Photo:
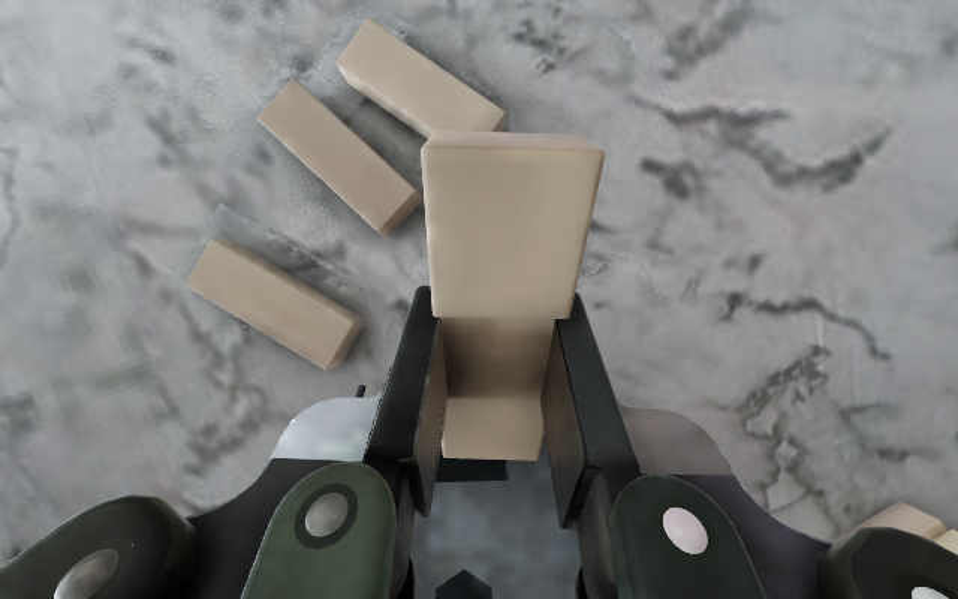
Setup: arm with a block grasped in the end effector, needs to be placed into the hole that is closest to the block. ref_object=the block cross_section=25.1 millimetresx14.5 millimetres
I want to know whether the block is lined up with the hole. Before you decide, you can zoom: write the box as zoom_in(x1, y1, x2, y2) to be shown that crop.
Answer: zoom_in(260, 29, 830, 599)
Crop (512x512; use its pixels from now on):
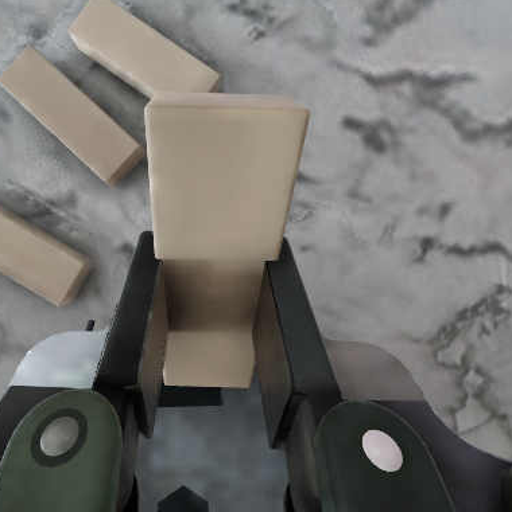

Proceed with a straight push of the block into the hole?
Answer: Not yet. Swing the block's back end 4° left and 4° away from the camera, pivoting on its leading end. Shift the block 7 mm left and 7 mm away from the camera. Then slide it straight in.

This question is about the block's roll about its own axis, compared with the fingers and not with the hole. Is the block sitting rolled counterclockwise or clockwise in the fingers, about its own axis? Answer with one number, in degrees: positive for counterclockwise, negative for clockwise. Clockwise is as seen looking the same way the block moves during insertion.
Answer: 1

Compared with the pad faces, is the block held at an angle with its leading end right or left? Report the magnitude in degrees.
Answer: 0°

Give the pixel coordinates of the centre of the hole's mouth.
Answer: (186, 385)

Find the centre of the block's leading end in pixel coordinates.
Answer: (206, 365)

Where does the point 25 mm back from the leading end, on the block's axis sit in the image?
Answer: (210, 309)

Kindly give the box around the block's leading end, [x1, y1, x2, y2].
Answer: [163, 344, 250, 389]

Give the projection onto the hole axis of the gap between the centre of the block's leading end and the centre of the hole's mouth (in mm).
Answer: 19 mm

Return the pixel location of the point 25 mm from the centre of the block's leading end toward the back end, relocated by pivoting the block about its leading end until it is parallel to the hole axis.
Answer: (204, 304)

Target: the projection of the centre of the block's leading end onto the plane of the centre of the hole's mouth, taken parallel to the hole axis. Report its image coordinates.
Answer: (208, 401)
